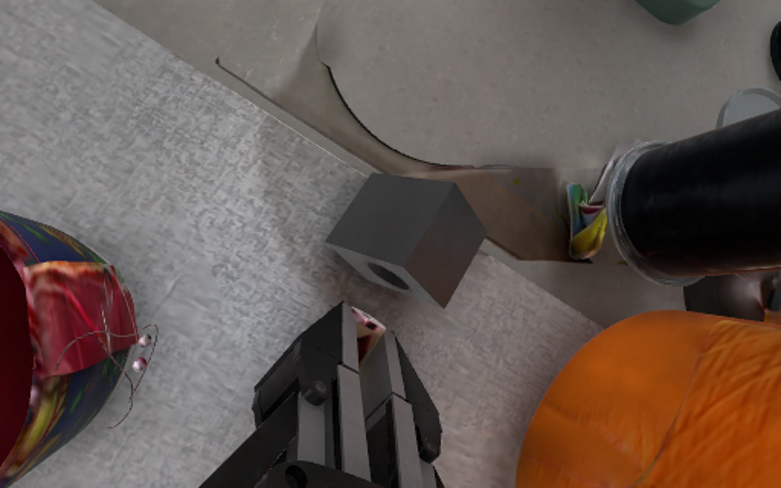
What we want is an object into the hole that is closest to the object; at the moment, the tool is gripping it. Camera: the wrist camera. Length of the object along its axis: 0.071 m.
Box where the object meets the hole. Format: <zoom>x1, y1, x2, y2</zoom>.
<zoom>290, 210, 450, 370</zoom>
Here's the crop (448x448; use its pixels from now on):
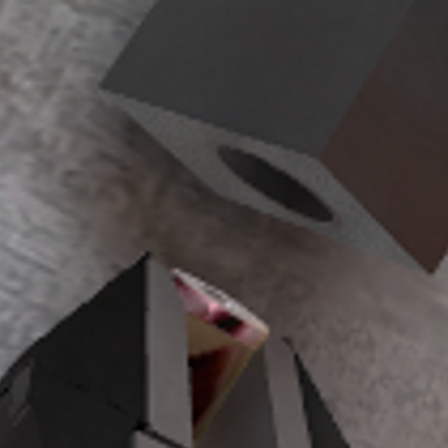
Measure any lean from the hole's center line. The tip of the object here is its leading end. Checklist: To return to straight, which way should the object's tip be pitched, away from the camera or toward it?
The tip should be pitched 11.4° away from the camera.
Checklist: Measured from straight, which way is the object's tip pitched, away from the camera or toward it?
The tip is pitched 11.4° toward the camera.
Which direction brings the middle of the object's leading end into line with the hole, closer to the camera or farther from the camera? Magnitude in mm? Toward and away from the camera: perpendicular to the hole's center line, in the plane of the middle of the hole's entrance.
Unclear from this view: probably between 10.0 mm closer and 3.0 mm farther. A closer look or another angle would help.
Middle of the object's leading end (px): (218, 296)
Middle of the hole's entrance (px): (273, 184)
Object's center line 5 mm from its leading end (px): (200, 326)
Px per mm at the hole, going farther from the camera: 1.5
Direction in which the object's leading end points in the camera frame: [0.53, -0.85, 0.08]
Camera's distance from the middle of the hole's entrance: 18.1 cm
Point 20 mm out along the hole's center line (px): (200, 302)
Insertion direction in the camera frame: [0.51, -0.81, 0.28]
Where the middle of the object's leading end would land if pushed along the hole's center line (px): (281, 195)
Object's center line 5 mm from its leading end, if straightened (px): (200, 326)
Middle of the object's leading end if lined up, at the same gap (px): (209, 287)
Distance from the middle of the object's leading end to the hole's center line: 3.9 mm
